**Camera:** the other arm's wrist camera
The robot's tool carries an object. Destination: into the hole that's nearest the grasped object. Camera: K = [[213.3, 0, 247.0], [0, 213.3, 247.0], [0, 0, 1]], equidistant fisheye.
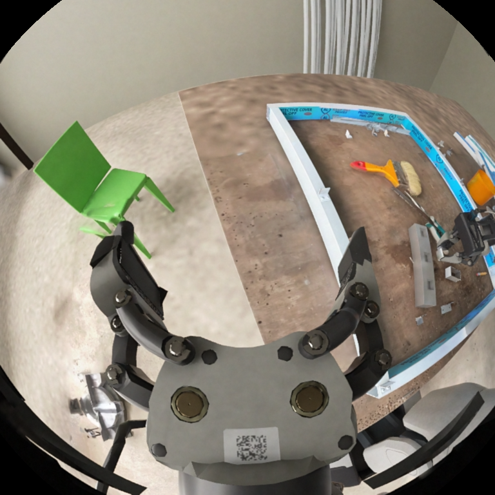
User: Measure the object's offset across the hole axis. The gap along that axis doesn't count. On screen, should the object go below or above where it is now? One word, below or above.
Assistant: above
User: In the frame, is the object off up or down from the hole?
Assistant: down
